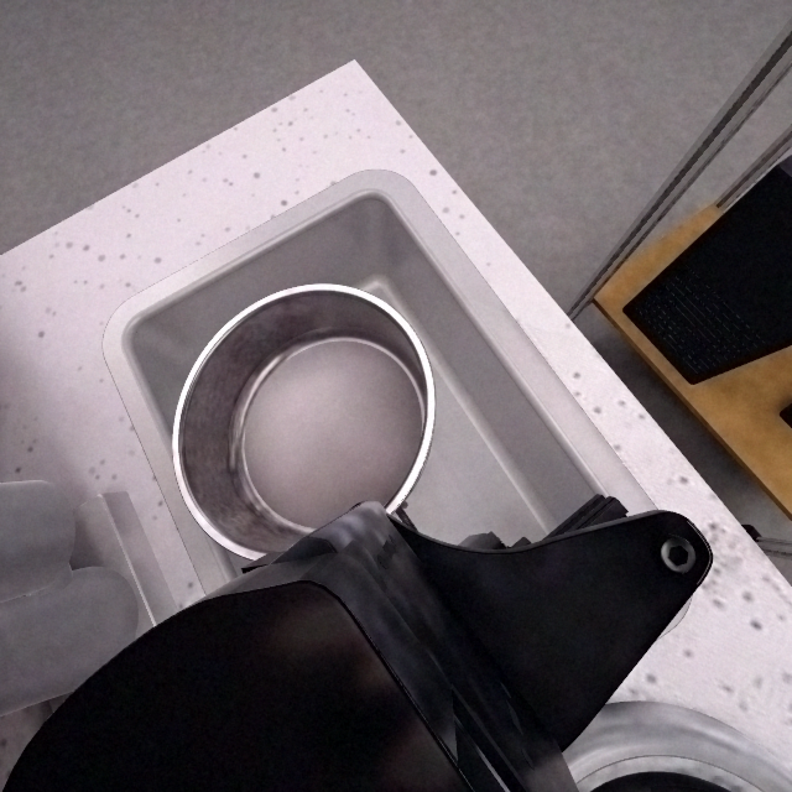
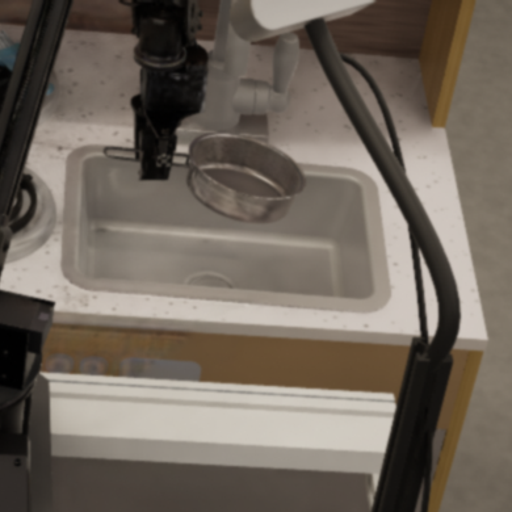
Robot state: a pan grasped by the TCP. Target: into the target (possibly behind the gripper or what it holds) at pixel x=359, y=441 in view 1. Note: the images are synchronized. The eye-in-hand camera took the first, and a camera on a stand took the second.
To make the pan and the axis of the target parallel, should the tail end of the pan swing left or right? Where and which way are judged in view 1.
right
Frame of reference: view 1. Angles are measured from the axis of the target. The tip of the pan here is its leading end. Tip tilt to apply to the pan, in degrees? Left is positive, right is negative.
+11°
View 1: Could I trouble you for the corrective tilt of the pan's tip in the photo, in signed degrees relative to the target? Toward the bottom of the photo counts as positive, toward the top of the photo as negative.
-4°
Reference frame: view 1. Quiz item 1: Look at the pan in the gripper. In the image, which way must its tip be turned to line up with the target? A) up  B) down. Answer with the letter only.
A
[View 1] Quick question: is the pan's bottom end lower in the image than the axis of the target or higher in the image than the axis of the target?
higher
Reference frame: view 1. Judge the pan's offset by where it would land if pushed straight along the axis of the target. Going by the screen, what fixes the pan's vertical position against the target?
Bring it lower
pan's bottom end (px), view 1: x=329, y=428
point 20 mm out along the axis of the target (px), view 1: x=352, y=435
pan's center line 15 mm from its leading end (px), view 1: x=312, y=419
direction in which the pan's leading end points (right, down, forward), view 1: [0.26, 0.29, 0.92]
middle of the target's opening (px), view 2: x=225, y=224
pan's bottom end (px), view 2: x=237, y=195
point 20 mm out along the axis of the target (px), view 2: x=228, y=204
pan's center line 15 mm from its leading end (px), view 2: x=242, y=180
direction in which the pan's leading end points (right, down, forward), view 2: [-0.29, 0.81, 0.51]
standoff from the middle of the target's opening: 25.1 mm
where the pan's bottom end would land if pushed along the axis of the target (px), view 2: x=233, y=220
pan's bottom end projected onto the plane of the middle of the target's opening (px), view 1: x=341, y=437
